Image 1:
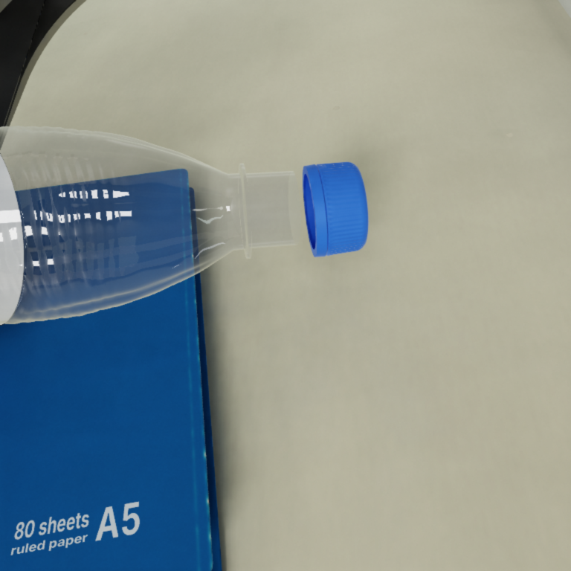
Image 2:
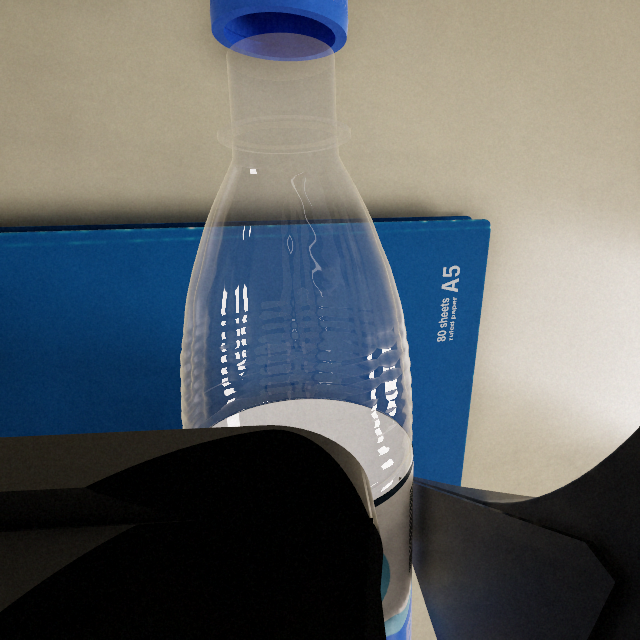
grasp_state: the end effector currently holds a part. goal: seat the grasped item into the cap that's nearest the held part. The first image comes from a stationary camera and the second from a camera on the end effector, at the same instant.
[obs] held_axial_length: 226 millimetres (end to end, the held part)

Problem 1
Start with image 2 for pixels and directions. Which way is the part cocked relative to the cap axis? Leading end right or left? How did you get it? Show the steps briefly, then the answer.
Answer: Leading end at (281, 59)
50 mm back along its center line: (292, 273)
If it were straight, that would be at (282, 272)
The difference has a component of 10.1 px right
At about 3.79 px/mm, that's 10.1 / 3.79 = 2.7 mm
Its rear end leans asin(2.7 / 50) = 3° that way, so its leading end points left
Answer: left

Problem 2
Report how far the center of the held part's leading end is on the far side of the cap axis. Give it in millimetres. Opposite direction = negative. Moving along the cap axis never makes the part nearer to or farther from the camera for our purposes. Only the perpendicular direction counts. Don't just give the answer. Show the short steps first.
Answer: Image 2: leading end at (281, 59), cap at (280, 37)
Image 1: leading end at (294, 208), cap at (309, 212)
Let g be the gap along the axis, d the offset away from image 2's camera, and s the offset to the right in image 2
s ≈ 0.2 mm
In image 2 it looks 4.2 mm out along the axis: 0.94 g + 0.33 d = 4.2
In image 1 it looks -1.9 mm across the axis (down is positive): 0.93 d + 0.38 s = -1.9
Solving: g = 5.2 mm, d = -2.1 mm
Answer: -2.1

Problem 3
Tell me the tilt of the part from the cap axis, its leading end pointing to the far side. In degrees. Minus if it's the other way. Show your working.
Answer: Leading end at (281, 59)
50 mm back along its center line: (292, 273)
If it were straight, that would be at (282, 272)
The difference has a component of 2.6 px to the near side
At about 0.63 px/mm, that's 2.6 / 0.63 = 4.1 mm
Its rear end leans asin(4.1 / 50) = 5° that way, so its leading end points to the far side
Answer: 5

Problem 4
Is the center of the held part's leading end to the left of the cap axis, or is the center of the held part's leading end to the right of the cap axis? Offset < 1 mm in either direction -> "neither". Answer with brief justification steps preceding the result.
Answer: Leading end at (281, 59), cap at (280, 37)
Gap along the axis ≈ 5.2 mm
Pushed straight in, it lands at (281, 34)
Its miss has a component of 0.8 px right
Scale that way ≈ 4.32 px/mm
Offset = 0.8 / 4.32 = 0.2 mm
Answer: neither
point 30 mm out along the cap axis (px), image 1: (222, 222)
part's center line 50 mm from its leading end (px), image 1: (144, 218)
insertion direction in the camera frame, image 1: [0.99, -0.13, 0.05]
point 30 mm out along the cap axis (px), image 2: (281, 173)
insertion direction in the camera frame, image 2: [0.02, -0.96, -0.28]
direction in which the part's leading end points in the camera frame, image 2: [-0.04, -0.98, -0.21]
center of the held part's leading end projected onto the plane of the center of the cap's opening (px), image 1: (309, 206)

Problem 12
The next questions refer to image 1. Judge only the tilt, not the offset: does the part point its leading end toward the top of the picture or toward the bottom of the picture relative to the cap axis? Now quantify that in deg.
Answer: down, 3 degrees

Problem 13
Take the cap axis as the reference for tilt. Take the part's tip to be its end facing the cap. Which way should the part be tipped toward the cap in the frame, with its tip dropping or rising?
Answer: rising
